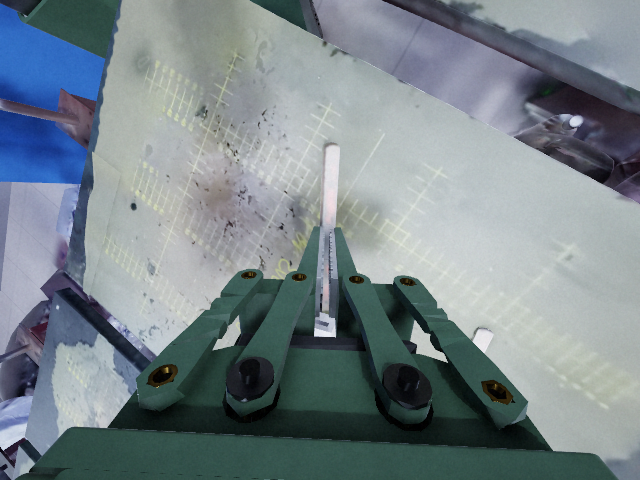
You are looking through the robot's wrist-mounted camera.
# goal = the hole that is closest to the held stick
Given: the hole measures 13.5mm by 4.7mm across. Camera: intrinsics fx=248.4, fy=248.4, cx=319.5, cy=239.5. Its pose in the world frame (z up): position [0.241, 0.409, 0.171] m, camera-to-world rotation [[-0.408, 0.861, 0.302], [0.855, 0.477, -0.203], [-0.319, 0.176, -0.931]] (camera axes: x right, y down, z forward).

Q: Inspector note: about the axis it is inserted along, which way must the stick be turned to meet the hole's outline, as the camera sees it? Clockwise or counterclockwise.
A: clockwise
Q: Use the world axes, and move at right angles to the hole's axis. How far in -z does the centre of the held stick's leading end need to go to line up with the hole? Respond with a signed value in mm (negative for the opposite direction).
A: +3.6
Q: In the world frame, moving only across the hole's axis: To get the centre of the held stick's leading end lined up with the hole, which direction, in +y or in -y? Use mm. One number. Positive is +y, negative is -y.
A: -3.1
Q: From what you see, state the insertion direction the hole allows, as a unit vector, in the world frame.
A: [0.92, 0.34, -0.20]
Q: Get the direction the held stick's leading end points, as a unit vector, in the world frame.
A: [0.92, 0.33, -0.18]
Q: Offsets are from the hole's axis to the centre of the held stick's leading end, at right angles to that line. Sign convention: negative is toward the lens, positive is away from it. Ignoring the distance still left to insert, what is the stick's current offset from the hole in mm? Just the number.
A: -4.4
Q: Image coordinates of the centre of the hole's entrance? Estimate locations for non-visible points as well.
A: (320, 322)
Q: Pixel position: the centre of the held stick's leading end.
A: (323, 310)
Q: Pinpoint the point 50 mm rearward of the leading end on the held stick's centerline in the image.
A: (326, 254)
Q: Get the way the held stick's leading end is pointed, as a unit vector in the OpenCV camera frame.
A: [-0.03, 0.92, 0.38]
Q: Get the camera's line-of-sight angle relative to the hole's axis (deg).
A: 48°
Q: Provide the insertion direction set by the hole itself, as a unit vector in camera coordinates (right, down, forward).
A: [-0.02, 0.92, 0.40]
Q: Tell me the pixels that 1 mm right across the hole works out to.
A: 1.2
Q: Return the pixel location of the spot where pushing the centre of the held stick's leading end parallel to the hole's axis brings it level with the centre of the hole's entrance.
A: (322, 326)
